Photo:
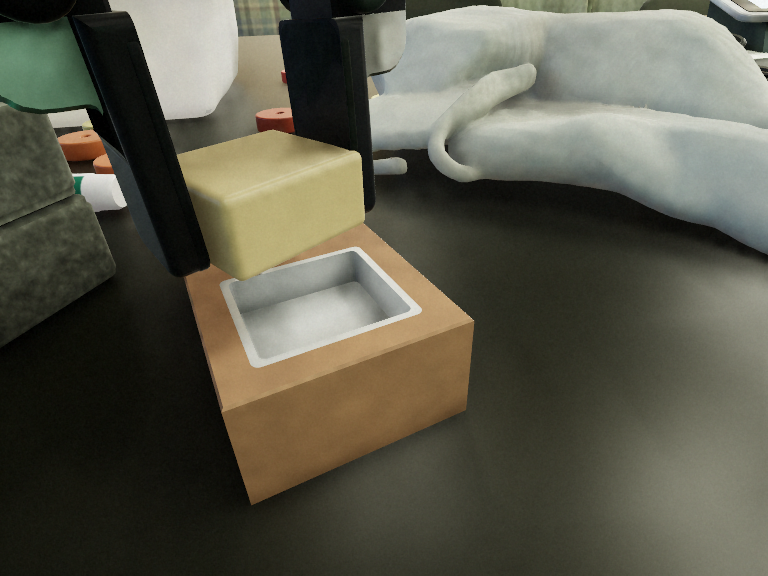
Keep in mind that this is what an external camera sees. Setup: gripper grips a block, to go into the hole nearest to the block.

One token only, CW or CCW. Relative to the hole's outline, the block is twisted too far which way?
CCW
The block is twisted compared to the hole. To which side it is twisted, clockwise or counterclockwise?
Counterclockwise
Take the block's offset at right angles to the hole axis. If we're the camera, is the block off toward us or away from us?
away from us
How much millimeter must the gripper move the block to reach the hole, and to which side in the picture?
8.2 mm to the right
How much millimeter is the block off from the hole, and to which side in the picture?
8.2 mm to the left
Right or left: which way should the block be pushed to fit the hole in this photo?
It should be pushed to the right.
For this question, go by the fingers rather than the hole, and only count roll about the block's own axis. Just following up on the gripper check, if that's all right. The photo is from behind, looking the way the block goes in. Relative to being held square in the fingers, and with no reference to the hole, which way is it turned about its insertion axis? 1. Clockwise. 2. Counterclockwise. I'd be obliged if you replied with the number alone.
2
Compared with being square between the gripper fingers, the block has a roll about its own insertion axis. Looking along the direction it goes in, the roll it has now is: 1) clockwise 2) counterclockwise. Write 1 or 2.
2
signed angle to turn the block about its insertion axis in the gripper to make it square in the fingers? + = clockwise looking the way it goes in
+10°
